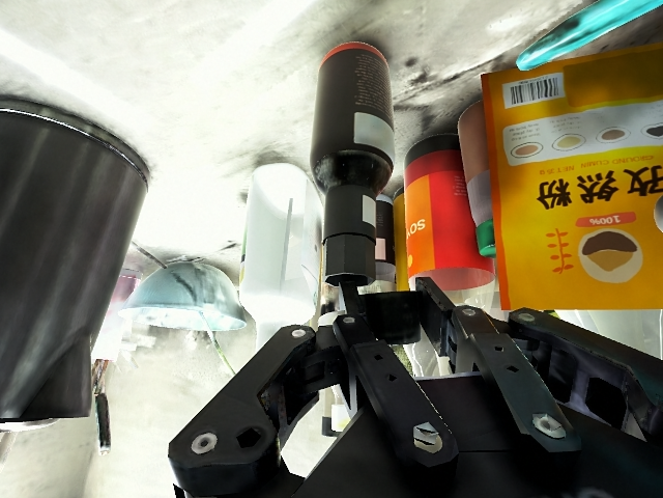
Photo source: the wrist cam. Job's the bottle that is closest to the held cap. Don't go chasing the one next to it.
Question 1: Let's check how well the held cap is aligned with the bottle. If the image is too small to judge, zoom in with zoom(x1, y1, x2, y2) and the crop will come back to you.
zoom(270, 190, 500, 420)
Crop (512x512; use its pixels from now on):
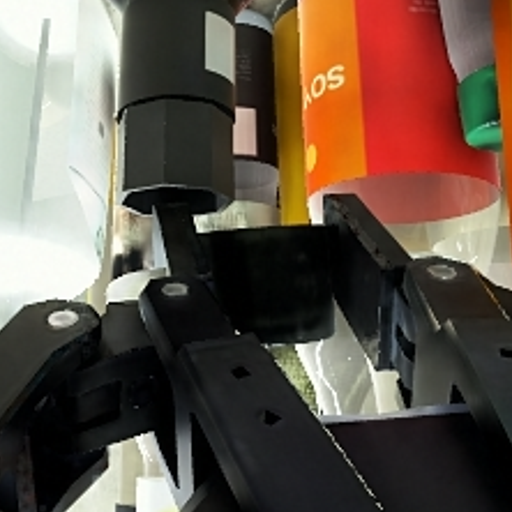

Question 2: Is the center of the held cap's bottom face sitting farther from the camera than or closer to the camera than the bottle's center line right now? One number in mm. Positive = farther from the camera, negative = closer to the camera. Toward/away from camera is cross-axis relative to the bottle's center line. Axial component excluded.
-3.3

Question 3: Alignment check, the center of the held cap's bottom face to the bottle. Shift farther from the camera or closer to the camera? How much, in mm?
Farther, 3.3 mm

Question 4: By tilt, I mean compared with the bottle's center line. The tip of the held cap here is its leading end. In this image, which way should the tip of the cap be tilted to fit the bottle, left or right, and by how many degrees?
Right, 5 degrees

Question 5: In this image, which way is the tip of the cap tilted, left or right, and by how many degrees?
Left, 5 degrees

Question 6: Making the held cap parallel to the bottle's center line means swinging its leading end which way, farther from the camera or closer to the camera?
Farther

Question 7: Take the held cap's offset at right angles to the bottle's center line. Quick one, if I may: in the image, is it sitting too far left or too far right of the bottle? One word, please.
right

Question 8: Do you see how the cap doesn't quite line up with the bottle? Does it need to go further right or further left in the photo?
It needs to go further left.
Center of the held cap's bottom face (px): (251, 230)
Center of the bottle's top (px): (173, 202)
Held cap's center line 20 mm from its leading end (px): (260, 320)
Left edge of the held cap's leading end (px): (176, 236)
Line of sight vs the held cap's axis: 88°
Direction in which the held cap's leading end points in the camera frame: [-0.08, -0.98, 0.18]
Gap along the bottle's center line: 7.6 mm
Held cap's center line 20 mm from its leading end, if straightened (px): (253, 320)
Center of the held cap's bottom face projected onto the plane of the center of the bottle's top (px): (250, 198)
